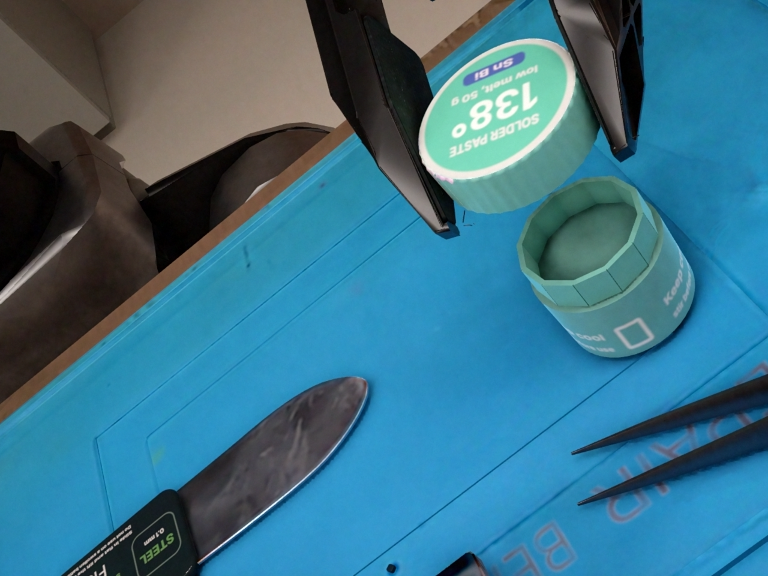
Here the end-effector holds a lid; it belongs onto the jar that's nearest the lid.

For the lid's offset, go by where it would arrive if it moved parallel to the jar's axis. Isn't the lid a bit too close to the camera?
Yes
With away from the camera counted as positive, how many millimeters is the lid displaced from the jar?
-2 mm
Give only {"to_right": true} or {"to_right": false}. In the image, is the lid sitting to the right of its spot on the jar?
{"to_right": true}
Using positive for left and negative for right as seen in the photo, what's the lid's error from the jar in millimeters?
-1 mm
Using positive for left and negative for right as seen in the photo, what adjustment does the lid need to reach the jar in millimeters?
+1 mm
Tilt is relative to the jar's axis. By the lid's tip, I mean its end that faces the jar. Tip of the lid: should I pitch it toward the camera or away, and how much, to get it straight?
Toward, 2°
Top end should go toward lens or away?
away
